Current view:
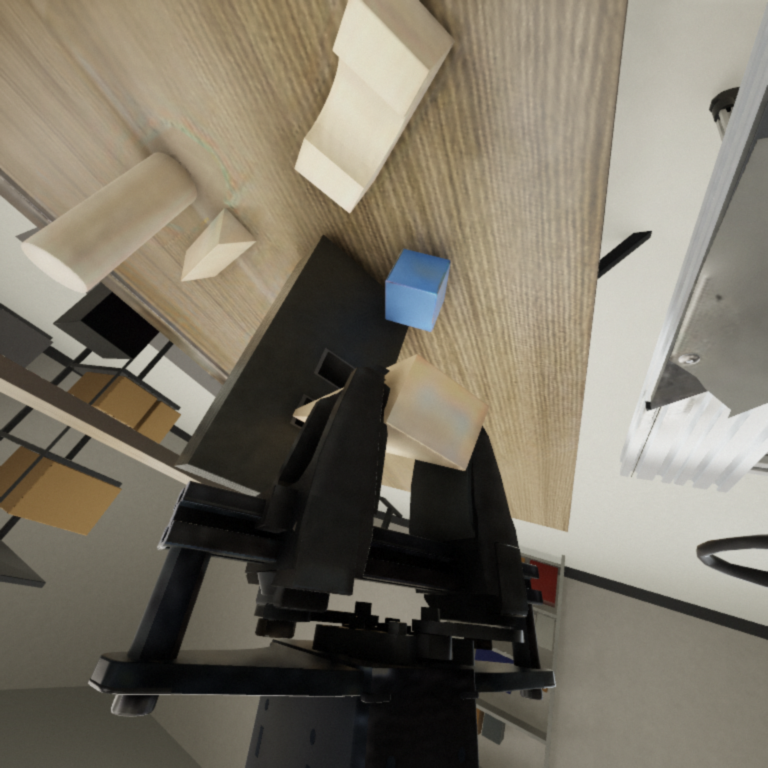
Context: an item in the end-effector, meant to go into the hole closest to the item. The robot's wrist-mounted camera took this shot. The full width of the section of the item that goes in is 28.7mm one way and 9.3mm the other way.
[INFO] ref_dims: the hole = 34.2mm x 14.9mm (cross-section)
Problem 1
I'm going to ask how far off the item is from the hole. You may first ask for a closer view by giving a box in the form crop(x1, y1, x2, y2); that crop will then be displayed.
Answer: crop(190, 240, 560, 610)
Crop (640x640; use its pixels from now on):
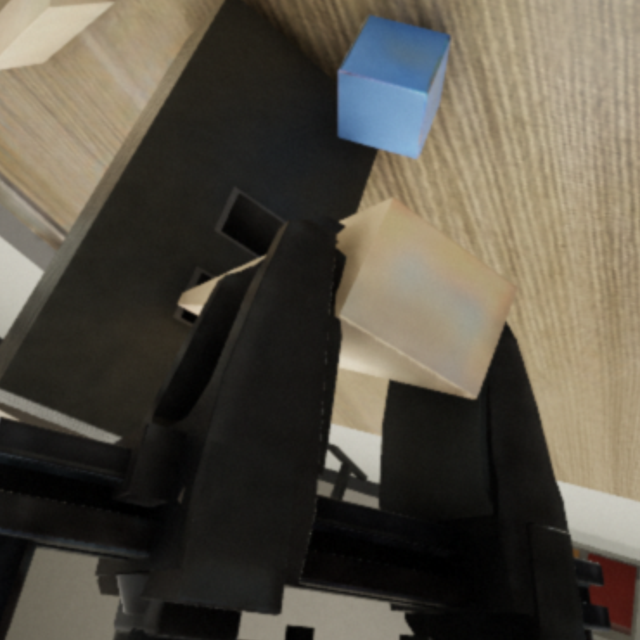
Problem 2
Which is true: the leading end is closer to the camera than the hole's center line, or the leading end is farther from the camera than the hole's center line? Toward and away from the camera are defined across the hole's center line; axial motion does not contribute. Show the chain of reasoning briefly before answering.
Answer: Leading end at (224, 322), hole at (239, 321)
Gap along the axis ≈ 4.9 mm
Pushed straight in, it lands at (215, 323)
Its miss has a component of 23.9 px closer to the camera
Scale that way ≈ 3.05 px/mm
Offset = 23.9 / 3.05 = 7.8 mm
=> closer
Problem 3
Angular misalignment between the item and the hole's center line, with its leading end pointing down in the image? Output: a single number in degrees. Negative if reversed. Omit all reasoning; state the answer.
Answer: -3
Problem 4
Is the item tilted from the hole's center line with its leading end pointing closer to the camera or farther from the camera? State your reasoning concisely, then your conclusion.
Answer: If it were straight, the item would be seen about 28° from end-on
It's seen about 21° from end-on
Its rear end leans 28 - 21 = 7° closer to the camera, so its leading end points farther from the camera
=> farther
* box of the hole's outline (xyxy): [180, 272, 292, 368]
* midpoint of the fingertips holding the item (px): (376, 288)
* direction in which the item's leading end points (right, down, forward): [-0.52, 0.13, 0.85]
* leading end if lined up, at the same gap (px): (248, 319)
